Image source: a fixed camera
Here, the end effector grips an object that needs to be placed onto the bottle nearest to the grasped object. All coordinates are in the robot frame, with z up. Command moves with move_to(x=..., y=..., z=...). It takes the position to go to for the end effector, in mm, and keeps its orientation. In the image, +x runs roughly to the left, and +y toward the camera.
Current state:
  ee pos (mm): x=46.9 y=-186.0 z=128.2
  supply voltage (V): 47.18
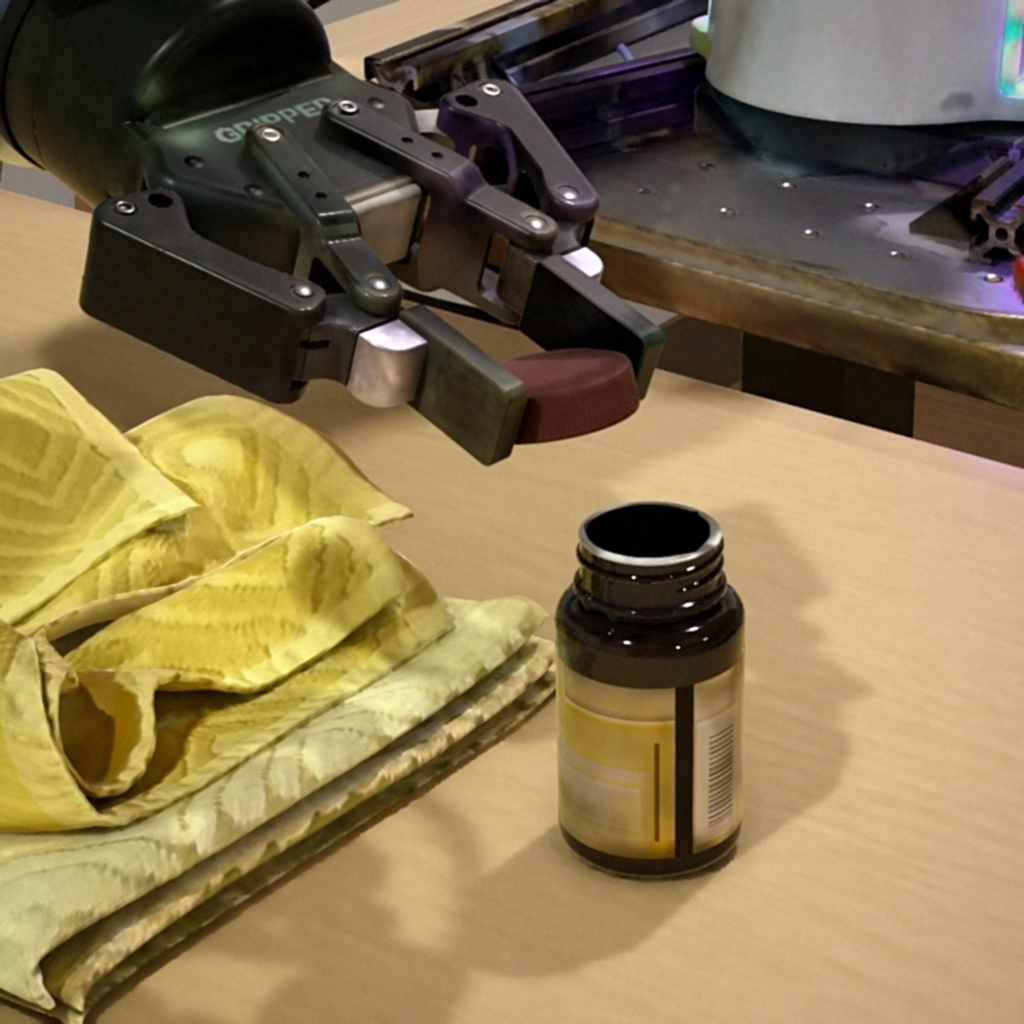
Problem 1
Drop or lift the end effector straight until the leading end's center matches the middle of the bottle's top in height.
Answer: move_to(x=46.9, y=-186.0, z=93.3)
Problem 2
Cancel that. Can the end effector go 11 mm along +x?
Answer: move_to(x=57.9, y=-186.0, z=128.2)
